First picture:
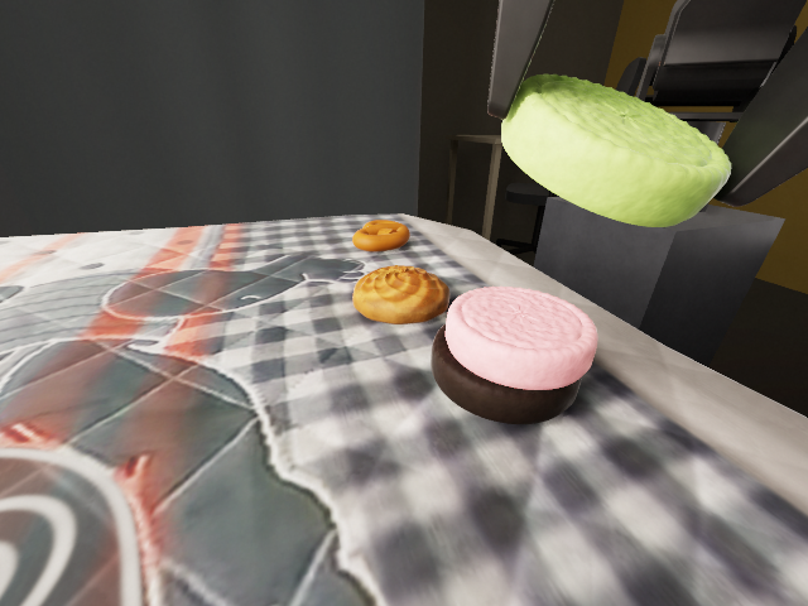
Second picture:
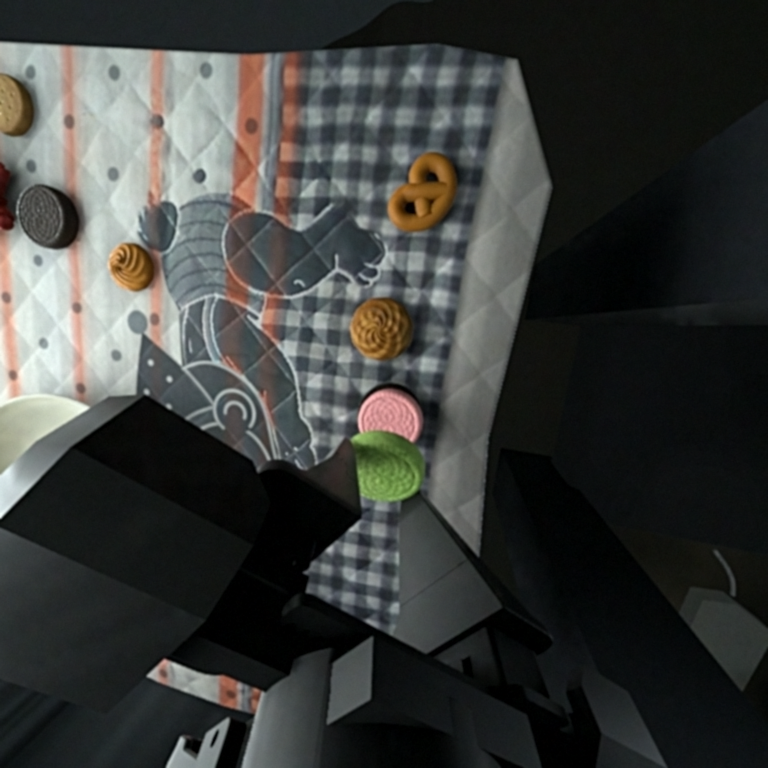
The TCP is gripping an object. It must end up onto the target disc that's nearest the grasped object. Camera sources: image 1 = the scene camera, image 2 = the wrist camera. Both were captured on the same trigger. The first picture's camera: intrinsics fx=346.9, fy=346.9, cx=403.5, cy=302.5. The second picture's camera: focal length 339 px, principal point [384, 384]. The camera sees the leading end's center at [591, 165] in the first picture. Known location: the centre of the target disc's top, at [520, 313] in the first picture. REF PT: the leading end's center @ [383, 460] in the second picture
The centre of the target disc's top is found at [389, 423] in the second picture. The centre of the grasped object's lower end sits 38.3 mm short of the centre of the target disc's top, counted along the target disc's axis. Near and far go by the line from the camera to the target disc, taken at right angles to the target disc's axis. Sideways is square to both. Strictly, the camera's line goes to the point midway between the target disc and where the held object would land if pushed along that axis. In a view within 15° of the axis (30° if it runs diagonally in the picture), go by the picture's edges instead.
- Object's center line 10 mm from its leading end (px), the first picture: [624, 116]
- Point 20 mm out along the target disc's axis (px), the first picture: [534, 242]
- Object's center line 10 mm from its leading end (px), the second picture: [380, 475]
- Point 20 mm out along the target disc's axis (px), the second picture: [382, 433]
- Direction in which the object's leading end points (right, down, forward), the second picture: [0.15, -0.56, 0.81]
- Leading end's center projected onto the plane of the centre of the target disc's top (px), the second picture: [395, 436]
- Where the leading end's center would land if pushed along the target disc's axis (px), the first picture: [552, 323]
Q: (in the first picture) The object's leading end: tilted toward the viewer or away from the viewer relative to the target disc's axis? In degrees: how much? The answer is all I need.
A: 16° away
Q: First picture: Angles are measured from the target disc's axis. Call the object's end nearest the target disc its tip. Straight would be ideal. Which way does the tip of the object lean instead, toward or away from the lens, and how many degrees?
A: Away from the lens, 16°
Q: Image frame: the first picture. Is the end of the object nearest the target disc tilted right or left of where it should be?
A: left
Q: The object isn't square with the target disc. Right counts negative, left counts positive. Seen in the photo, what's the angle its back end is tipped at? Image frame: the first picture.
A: -19°
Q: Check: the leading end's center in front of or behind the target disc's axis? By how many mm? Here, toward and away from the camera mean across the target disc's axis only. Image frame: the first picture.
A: 1.9 mm in front
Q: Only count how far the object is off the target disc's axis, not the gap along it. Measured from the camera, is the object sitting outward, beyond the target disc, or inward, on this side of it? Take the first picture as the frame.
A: Inward
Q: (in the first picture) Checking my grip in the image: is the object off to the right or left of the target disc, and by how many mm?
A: Right, 8.4 mm
